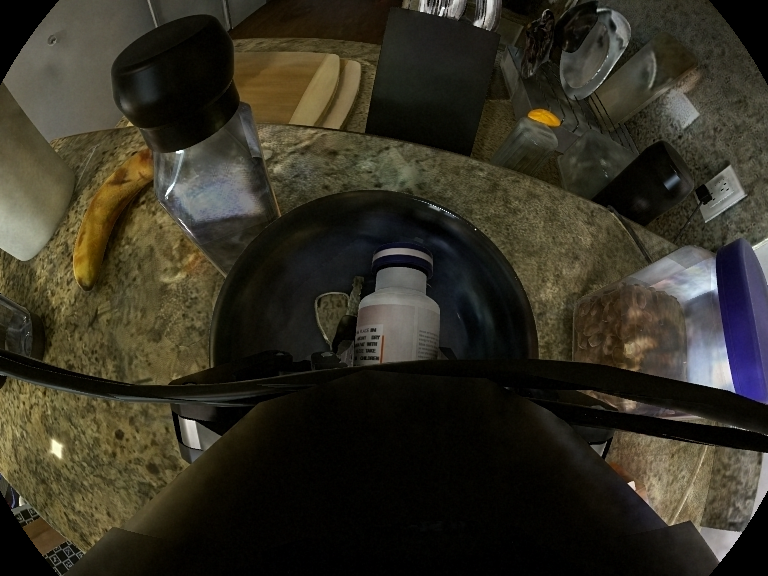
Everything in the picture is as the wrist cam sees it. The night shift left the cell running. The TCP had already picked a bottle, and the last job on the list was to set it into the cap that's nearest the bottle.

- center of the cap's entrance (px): (402, 274)
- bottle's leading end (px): (401, 276)
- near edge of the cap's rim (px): (402, 262)
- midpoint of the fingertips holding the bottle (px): (395, 359)
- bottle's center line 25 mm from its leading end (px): (399, 315)
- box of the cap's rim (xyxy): [374, 262, 429, 283]
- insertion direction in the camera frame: [0.08, -0.94, 0.33]
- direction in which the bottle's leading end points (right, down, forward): [0.08, -0.94, 0.32]
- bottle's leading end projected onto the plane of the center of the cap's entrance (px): (401, 273)

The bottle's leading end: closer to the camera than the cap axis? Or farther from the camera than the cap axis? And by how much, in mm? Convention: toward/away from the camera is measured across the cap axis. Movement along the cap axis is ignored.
2 mm closer

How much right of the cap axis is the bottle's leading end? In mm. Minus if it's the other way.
0
